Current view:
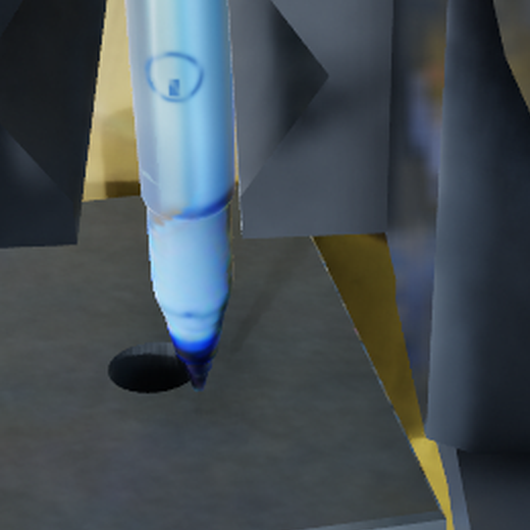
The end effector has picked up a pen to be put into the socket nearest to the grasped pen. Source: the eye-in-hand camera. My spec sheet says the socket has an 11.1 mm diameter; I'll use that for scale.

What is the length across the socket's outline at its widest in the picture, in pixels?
92
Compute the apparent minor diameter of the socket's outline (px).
50
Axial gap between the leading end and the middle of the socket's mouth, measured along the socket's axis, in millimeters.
1.7 mm
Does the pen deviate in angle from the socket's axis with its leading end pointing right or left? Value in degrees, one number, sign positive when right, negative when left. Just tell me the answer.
0
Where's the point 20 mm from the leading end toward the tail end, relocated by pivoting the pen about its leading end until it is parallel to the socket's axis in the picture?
(190, 231)
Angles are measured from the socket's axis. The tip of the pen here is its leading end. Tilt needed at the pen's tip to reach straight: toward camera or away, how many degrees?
Toward, 12°
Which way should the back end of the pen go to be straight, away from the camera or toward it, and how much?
Away from the camera, 12 degrees.
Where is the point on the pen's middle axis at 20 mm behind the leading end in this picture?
(191, 252)
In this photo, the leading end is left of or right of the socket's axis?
right
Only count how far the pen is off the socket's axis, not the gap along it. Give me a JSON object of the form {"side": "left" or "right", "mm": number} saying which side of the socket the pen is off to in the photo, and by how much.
{"side": "right", "mm": 5.2}
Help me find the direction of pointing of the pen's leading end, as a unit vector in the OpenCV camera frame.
[0.03, 0.90, 0.43]
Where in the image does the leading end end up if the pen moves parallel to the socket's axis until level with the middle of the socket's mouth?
(199, 403)
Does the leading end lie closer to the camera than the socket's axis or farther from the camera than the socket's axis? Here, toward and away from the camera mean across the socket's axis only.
closer
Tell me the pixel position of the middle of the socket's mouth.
(153, 366)
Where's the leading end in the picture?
(198, 390)
